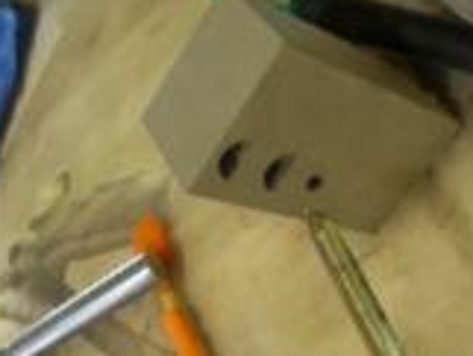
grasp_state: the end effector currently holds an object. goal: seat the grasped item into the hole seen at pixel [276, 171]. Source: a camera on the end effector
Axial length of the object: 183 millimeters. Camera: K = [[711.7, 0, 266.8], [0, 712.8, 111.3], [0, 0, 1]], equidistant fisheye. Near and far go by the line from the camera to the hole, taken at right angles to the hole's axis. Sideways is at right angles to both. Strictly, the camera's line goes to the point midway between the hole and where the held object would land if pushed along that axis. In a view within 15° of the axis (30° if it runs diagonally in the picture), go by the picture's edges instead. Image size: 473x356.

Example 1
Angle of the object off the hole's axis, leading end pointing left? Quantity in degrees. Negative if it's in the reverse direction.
-8
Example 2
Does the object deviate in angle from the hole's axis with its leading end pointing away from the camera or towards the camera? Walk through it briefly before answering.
Leading end at (308, 209)
30 mm back along its center line: (352, 288)
If it were straight, that would be at (361, 277)
The difference has a component of 5.0 px away from the camera
At about 1.75 px/mm, that's 5.0 / 1.75 = 2.9 mm
Its tail end leans asin(2.9 / 30) = 6° that way, so its leading end points towards the camera
Answer: towards
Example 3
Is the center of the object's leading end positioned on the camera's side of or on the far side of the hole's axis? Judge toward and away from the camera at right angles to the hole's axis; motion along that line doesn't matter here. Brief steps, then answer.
Leading end at (308, 209), hole at (276, 171)
Gap along the axis ≈ 27.3 mm
Pushed straight in, it lands at (267, 157)
Its miss has a component of 16.2 px towards the camera
Scale that way ≈ 1.98 px/mm
Offset = 16.2 / 1.98 = 8.2 mm
Answer: camera's side
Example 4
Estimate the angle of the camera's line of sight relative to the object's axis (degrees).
59
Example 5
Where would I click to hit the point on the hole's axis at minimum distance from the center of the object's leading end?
(316, 223)
